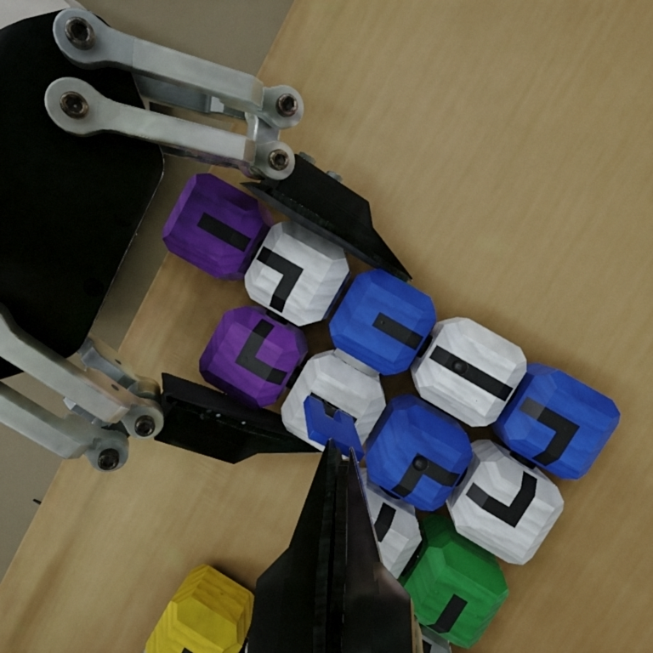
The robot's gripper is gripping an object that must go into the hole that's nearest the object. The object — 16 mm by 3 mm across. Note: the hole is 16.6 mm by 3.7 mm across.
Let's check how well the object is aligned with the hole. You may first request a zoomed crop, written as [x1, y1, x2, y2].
[250, 340, 380, 470]
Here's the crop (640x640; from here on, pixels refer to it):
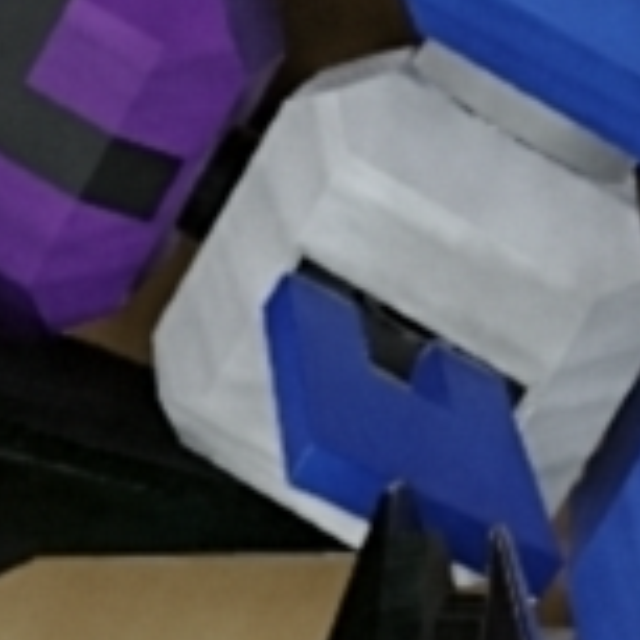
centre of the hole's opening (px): x=399, y=346
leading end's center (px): x=378, y=323
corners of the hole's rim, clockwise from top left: x=302, y=254, x=529, y=388, x=498, y=439, x=272, y=306
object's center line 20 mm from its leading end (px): x=421, y=501
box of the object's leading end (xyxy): [264, 258, 488, 387]
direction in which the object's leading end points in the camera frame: [-0.12, -0.31, 0.94]
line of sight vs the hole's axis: 14°
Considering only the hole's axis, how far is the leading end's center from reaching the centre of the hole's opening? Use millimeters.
Hard to tell from nearly end-on: roughly 0 to 7 mm. A side view would settle it.
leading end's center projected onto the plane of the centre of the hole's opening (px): x=385, y=307
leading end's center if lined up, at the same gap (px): x=393, y=363
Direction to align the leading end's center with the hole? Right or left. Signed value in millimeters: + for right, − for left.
1.0
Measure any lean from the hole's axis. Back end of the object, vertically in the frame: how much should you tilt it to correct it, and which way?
16°, up
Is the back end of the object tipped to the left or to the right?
right
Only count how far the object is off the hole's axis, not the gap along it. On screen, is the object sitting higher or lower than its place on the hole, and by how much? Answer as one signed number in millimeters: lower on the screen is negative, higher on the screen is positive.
+2.5 mm
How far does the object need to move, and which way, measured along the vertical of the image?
2.5 mm toward the bottom
